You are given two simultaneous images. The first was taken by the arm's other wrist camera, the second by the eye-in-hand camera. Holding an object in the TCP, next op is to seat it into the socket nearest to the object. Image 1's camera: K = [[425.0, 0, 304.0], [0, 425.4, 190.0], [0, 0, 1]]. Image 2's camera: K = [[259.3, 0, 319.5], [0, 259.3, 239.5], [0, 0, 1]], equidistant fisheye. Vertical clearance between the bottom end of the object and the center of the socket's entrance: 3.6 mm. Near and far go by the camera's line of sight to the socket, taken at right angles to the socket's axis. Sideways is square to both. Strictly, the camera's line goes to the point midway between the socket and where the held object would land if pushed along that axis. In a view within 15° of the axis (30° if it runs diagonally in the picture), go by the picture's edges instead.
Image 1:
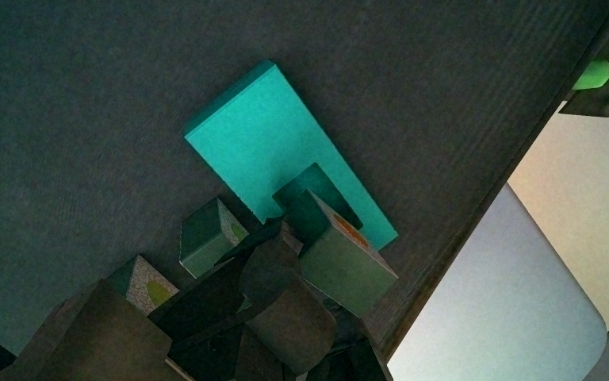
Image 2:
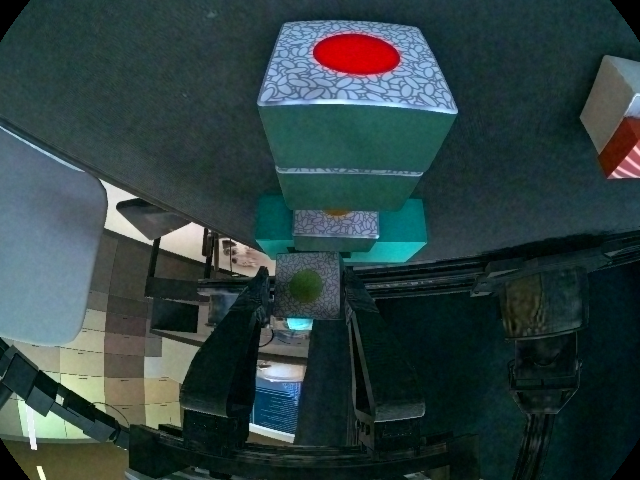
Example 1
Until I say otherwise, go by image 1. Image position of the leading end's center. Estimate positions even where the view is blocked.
[320, 230]
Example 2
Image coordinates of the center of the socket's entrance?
[319, 211]
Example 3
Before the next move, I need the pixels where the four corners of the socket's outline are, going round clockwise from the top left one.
[270, 196], [316, 161], [364, 225], [322, 257]
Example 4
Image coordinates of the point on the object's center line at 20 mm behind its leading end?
[333, 252]
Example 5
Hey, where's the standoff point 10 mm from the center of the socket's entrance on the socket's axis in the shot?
[325, 221]
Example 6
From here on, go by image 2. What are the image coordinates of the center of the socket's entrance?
[320, 252]
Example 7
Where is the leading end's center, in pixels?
[311, 256]
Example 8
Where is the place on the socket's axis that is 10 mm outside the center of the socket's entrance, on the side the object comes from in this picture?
[320, 268]
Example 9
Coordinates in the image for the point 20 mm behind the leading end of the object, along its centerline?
[310, 289]
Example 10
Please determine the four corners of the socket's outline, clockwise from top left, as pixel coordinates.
[286, 246], [354, 247], [350, 258], [291, 257]
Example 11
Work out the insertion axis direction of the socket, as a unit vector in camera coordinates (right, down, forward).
[0.03, -0.95, 0.32]
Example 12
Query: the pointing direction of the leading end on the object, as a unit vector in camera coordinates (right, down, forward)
[0.02, -0.95, 0.31]
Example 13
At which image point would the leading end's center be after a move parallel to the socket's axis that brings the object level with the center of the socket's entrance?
[311, 250]
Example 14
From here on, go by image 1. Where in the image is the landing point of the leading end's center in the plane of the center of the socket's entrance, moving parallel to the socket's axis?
[318, 226]
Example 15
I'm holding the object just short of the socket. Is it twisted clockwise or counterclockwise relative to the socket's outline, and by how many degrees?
Counterclockwise, 11 degrees.
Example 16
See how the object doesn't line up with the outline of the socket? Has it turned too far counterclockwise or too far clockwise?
counterclockwise
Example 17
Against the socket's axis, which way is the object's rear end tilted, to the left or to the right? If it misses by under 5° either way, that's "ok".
ok
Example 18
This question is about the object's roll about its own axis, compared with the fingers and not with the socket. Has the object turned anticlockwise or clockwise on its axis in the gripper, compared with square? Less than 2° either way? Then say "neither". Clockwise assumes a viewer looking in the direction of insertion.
anticlockwise
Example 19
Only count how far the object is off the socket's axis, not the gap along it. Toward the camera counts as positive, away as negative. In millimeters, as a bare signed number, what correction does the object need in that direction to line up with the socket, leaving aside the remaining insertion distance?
6.0
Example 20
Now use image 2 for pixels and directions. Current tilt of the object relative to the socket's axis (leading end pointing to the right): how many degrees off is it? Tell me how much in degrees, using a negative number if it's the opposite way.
0
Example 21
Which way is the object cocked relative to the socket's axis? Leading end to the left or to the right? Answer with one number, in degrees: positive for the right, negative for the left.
0
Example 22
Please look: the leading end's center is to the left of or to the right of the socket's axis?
left
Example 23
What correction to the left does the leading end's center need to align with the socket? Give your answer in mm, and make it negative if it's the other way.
-5.6
